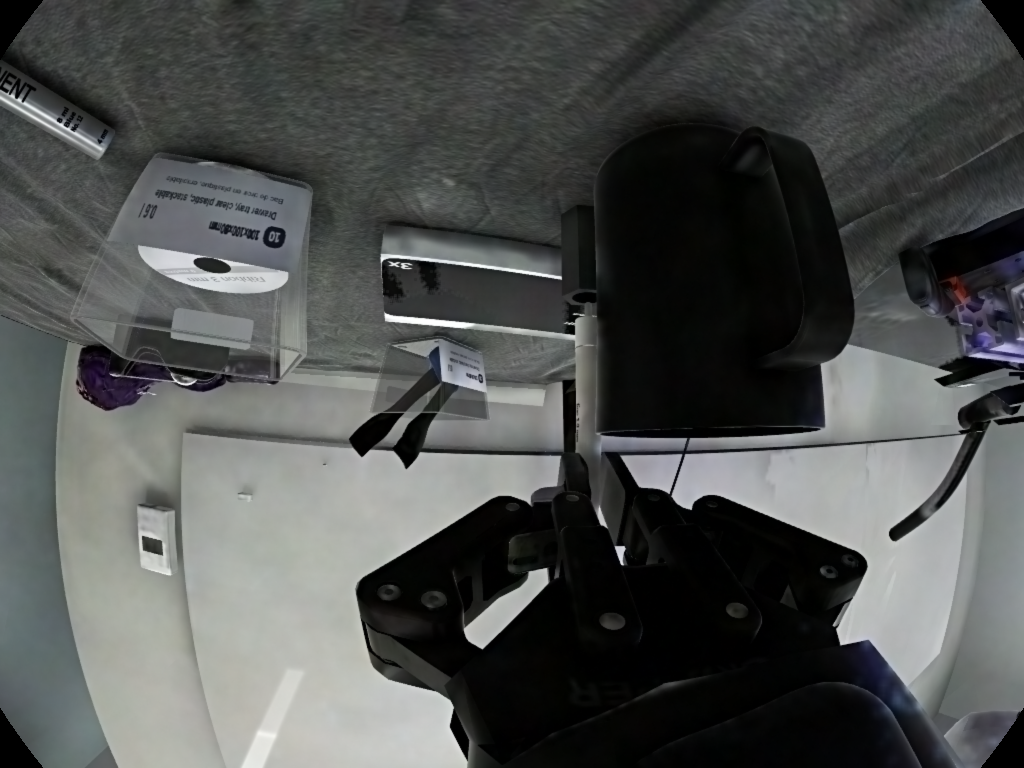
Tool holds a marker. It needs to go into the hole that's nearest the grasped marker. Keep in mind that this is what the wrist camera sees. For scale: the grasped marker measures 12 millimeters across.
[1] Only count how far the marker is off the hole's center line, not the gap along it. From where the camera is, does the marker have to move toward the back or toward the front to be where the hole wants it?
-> back
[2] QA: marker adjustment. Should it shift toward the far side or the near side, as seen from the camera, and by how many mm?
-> Far side, 3 mm
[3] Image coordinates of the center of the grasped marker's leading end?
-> (588, 302)
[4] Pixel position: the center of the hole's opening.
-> (587, 298)
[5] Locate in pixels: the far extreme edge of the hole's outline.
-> (587, 303)
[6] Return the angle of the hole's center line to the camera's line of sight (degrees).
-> 69°
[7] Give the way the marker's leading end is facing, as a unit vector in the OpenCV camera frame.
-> [0.03, -0.99, 0.17]
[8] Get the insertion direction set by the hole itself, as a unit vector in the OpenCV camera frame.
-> [0.03, -0.99, 0.16]
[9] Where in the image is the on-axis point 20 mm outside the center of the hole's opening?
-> (588, 340)
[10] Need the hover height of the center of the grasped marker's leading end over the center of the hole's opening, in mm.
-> 3 mm
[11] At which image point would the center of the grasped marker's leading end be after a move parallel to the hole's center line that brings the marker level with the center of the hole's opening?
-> (588, 295)
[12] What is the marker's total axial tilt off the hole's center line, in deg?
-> 1°
